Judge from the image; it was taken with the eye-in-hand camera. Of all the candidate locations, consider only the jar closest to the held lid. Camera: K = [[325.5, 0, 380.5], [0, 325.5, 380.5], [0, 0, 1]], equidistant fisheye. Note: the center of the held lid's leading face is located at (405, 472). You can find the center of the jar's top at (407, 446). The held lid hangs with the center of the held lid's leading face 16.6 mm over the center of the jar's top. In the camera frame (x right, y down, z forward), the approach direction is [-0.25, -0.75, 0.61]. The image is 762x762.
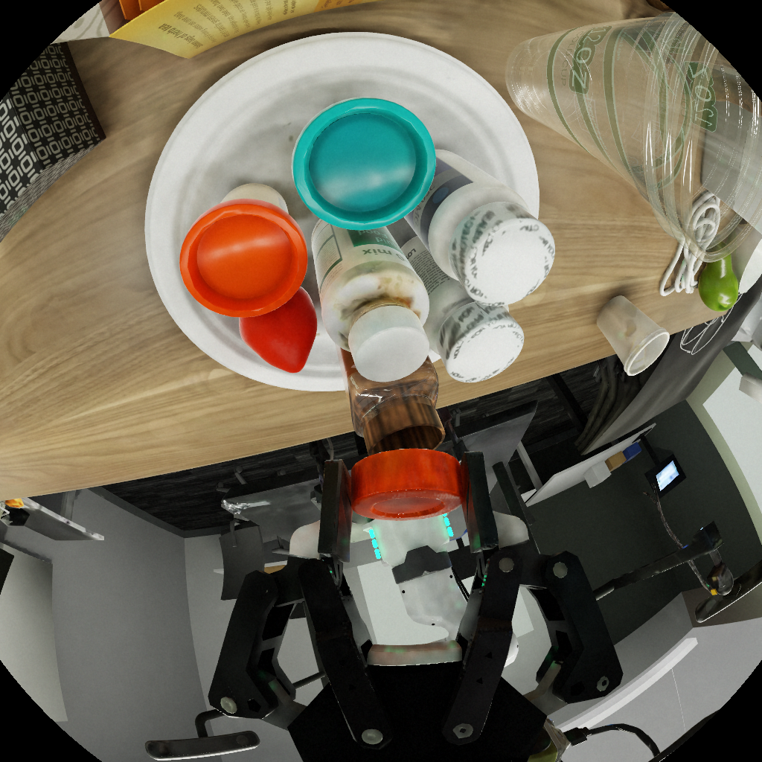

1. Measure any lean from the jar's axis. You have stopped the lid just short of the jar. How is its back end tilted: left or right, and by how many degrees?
Left, 13°
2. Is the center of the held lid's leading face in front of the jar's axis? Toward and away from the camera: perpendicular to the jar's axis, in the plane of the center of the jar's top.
Yes
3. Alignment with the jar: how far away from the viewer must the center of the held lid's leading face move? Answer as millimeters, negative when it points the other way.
12.1
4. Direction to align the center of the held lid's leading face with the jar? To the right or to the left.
Right
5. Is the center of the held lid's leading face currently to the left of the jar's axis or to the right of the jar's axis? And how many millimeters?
Left, 4.3 mm
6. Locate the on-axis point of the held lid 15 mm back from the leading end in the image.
(407, 507)
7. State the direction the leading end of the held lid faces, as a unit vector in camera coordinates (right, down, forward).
[-0.02, -0.78, 0.62]
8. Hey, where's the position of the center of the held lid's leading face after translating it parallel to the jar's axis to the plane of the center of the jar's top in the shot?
(394, 437)
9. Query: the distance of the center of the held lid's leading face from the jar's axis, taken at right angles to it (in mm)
12.8 mm
